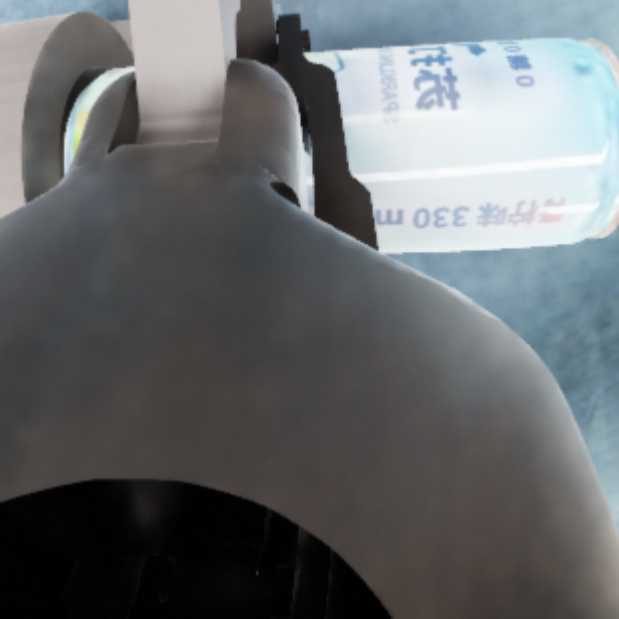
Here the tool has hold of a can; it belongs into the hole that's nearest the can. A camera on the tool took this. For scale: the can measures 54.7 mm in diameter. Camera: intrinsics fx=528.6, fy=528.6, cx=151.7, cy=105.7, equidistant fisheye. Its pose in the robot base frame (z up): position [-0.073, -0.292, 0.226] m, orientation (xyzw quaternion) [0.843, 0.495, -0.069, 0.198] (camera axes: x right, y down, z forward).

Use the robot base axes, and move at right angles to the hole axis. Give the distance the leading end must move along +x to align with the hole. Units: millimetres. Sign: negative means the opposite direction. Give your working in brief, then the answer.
Move toward the bottom of the picture ≈ -0.1 mm, along [0.86, -0.37, 0.34]
Move to the far side ≈ 5.1 mm, along [0.31, -0.13, -0.94]
x: -0.1 × 0.86 + 5.1 × 0.31 = 1.5 mm
Answer: 1.5
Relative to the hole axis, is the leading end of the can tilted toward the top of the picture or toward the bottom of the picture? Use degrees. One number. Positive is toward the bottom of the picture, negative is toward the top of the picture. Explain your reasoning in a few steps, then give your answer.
Leading end at x=104, y=156
50 mm back along its center line: x=261, y=154
If it were straight, that would be at x=263, y=152
The difference has a component of 2.2 px toward the bottom of the picture
At about 3.52 px/mm, that's 2.2 / 3.52 = 0.6 mm
Its tail end leans asin(0.6 / 50) = 1° that way, so its leading end points toward the top of the picture
Answer: -1
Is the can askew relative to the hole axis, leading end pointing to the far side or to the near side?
far side
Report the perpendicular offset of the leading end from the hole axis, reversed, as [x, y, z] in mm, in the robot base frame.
[1.6, -0.7, -4.8]
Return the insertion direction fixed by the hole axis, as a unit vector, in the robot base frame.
[-0.39, -0.92, 0.00]
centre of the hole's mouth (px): x=104, y=156
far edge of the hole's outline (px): x=137, y=155
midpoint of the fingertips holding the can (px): x=271, y=140
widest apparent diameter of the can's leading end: 155 px
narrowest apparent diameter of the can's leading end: 76 px
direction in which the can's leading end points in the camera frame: [-0.91, 0.05, 0.40]
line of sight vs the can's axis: 61°
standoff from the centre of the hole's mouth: 2.4 mm
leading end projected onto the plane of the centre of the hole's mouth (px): x=97, y=157
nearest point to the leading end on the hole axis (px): x=111, y=156
